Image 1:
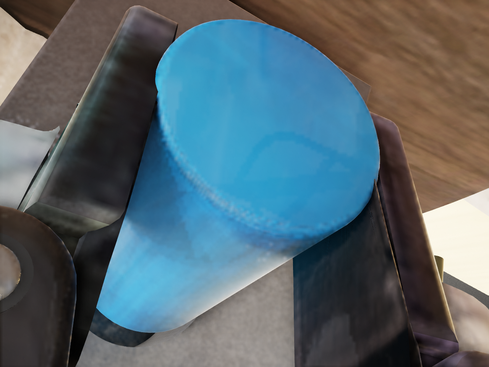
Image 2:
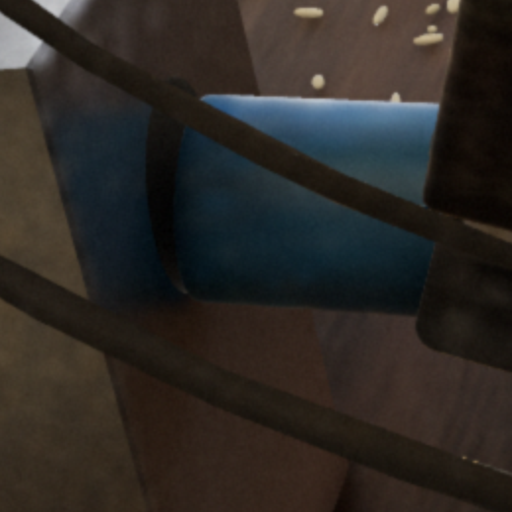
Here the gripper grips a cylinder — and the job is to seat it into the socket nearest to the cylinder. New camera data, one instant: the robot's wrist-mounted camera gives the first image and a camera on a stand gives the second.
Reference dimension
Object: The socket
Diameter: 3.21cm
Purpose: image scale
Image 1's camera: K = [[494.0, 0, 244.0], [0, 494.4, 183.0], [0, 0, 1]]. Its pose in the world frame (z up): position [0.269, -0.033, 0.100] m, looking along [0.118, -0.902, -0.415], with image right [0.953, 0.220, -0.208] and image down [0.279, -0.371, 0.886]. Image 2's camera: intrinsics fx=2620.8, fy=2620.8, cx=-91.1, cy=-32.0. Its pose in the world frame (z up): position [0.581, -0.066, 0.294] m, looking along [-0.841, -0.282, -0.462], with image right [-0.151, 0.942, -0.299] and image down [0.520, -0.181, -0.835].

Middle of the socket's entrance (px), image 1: (141, 270)
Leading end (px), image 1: (151, 261)
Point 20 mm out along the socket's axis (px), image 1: (163, 252)
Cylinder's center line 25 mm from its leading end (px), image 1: (188, 219)
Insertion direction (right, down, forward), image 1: [-0.38, 0.32, 0.87]
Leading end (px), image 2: (199, 197)
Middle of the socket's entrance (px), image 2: (183, 184)
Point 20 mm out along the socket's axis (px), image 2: (313, 176)
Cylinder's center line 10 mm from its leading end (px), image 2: (266, 201)
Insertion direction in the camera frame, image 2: [-0.90, 0.09, 0.42]
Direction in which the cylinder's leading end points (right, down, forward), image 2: [-0.93, -0.03, 0.37]
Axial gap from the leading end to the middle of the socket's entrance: 2 mm
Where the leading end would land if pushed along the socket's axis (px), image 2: (184, 198)
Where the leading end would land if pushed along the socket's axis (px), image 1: (148, 263)

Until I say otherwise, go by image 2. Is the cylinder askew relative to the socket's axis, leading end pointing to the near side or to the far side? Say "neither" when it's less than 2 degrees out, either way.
Near side

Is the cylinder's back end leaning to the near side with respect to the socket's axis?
No

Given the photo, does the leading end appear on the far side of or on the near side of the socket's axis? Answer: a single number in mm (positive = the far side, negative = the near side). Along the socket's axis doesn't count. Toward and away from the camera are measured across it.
0

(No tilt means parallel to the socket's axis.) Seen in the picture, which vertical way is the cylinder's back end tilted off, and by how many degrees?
Down, 6.5°

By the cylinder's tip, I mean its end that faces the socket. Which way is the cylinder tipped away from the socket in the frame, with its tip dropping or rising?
rising
